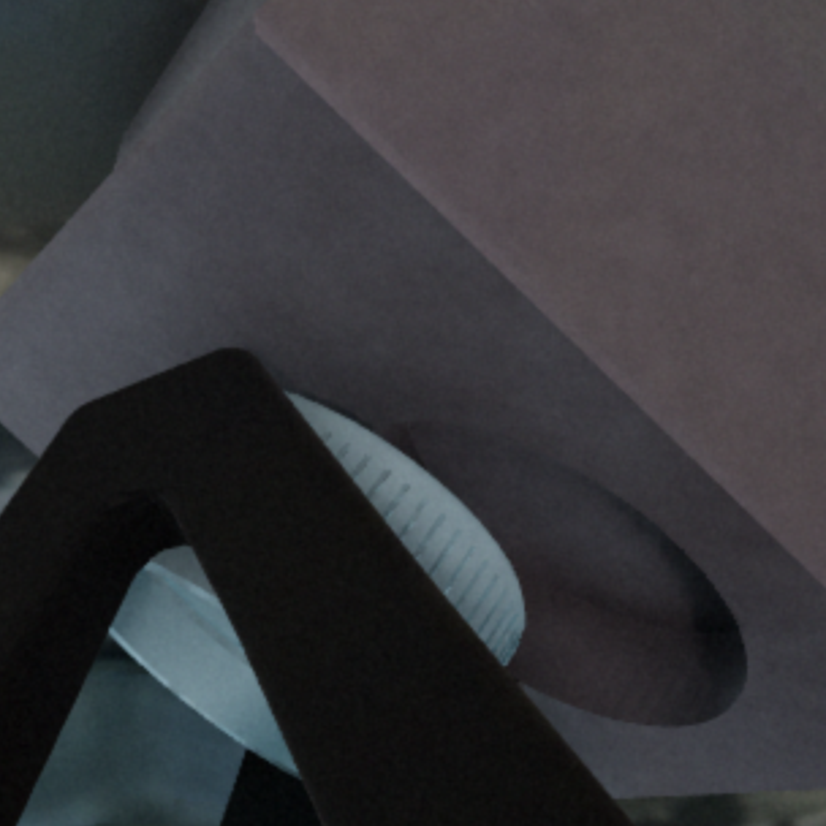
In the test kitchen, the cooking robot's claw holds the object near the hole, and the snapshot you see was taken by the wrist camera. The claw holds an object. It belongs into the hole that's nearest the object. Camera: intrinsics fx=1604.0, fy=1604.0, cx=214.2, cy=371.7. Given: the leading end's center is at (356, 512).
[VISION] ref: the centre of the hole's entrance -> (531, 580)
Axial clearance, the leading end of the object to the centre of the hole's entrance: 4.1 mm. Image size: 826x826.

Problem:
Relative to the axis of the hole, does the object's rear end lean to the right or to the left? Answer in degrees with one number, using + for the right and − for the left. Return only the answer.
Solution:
0
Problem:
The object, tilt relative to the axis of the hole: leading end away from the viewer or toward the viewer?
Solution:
toward
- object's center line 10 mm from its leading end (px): (281, 616)
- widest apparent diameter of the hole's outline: 461 px
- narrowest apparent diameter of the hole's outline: 210 px
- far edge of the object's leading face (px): (327, 570)
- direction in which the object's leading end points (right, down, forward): [0.58, -0.73, 0.37]
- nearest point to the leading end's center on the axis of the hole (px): (505, 621)
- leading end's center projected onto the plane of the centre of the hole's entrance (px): (384, 473)
